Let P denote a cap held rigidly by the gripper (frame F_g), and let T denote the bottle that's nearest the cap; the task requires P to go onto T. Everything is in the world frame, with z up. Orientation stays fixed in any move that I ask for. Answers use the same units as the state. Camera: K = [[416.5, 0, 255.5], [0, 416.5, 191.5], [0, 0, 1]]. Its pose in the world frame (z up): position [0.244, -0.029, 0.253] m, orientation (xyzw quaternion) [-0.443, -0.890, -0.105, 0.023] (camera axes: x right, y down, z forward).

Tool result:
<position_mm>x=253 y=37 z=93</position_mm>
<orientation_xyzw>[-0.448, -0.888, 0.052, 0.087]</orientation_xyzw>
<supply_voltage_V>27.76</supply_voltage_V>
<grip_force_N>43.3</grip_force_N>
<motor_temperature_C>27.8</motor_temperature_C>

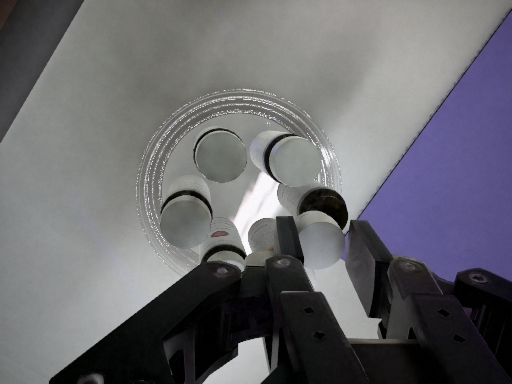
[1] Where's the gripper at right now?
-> x=253 y=37 z=93

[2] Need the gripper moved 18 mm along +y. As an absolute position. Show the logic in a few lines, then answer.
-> Now at x=253 y=37 z=93
Move by x=0 y=18 z=0
x: 253 + 0 = 253
y: 37 + 18 = 55
z: 93 + 0 = 93
Answer: x=253 y=55 z=93

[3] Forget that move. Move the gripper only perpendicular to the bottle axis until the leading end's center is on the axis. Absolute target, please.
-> x=243 y=44 z=93

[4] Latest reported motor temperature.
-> 27.8 C
